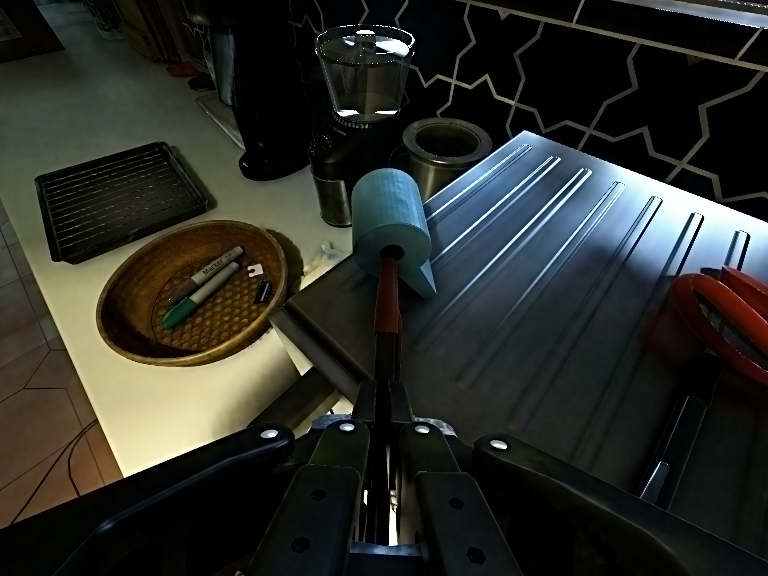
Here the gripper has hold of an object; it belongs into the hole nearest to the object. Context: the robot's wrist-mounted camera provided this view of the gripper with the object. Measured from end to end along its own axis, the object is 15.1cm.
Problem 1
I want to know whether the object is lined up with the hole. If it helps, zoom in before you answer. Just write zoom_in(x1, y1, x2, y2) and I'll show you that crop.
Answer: zoom_in(330, 190, 460, 320)
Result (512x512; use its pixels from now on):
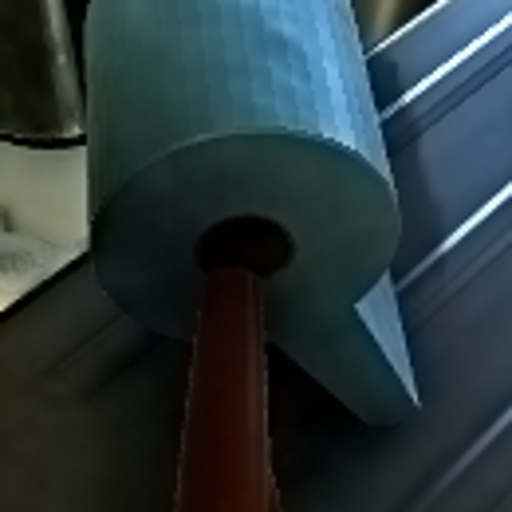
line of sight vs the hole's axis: 47 degrees
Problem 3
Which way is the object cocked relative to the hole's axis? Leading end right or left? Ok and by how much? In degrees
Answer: 8 degrees right
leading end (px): (232, 277)
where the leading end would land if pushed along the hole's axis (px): (231, 263)
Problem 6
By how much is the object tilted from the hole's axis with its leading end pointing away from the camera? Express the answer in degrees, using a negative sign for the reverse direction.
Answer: -13
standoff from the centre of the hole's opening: 2.3 mm
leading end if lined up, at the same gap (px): (247, 263)
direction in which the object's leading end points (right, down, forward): [0.05, -0.92, 0.38]
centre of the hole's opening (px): (245, 250)
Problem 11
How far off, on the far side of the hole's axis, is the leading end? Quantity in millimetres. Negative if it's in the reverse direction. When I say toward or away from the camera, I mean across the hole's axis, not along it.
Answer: +2.2
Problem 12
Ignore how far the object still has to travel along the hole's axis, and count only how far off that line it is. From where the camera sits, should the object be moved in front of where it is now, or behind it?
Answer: in front
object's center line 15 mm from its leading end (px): (227, 388)
